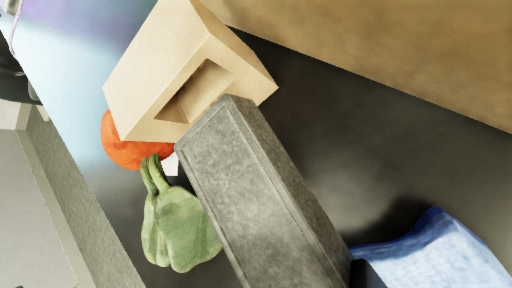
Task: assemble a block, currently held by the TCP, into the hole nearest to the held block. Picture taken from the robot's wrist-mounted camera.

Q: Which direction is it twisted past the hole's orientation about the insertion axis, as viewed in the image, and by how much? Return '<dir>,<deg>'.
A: counterclockwise,3
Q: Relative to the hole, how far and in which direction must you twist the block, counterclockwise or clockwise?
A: Twist it 3° clockwise.
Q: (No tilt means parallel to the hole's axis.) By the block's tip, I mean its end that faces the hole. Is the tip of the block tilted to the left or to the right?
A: The tip is tilted to the left.
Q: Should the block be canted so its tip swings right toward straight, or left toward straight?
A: Right
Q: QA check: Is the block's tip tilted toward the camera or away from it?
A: The tip is tilted 4° toward the camera.
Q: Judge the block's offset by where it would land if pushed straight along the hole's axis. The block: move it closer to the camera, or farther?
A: Farther
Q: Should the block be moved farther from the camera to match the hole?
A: Yes
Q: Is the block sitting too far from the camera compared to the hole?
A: No
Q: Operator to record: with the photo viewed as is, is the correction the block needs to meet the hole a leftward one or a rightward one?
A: Leftward
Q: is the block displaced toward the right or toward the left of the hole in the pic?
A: toward the right
